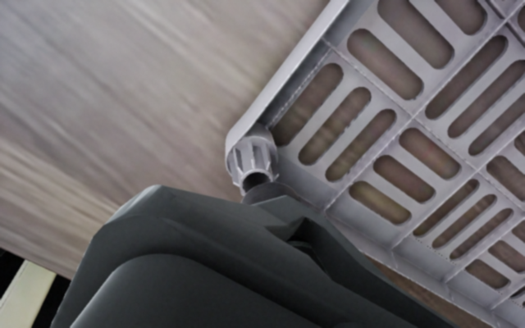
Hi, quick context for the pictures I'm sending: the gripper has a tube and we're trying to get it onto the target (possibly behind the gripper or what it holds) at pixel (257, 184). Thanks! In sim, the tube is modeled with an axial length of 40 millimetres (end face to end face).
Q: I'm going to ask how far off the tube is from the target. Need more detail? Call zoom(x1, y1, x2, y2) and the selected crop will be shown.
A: zoom(220, 170, 320, 270)
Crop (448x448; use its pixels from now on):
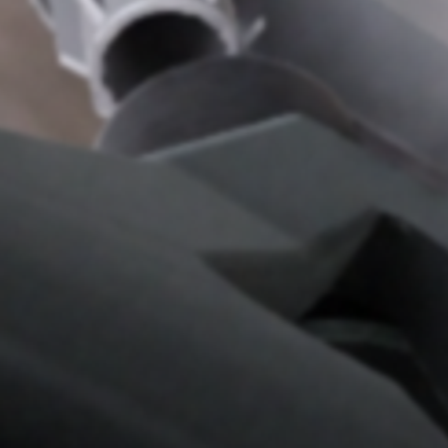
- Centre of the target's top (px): (167, 65)
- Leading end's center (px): (223, 167)
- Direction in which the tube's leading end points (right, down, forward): [-0.11, -0.41, 0.91]
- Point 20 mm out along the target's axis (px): (196, 199)
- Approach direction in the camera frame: [-0.13, -0.49, 0.86]
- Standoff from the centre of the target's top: 15 mm
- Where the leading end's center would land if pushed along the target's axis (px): (200, 70)
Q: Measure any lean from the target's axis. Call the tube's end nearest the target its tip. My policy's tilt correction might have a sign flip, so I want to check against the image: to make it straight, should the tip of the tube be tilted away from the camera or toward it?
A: The tip should be tilted toward the camera.
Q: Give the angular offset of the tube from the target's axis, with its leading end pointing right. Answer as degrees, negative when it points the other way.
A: 0
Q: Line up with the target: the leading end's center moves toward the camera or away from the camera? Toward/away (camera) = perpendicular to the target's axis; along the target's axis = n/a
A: Toward
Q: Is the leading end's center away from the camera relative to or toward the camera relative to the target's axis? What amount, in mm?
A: Away, 1 mm
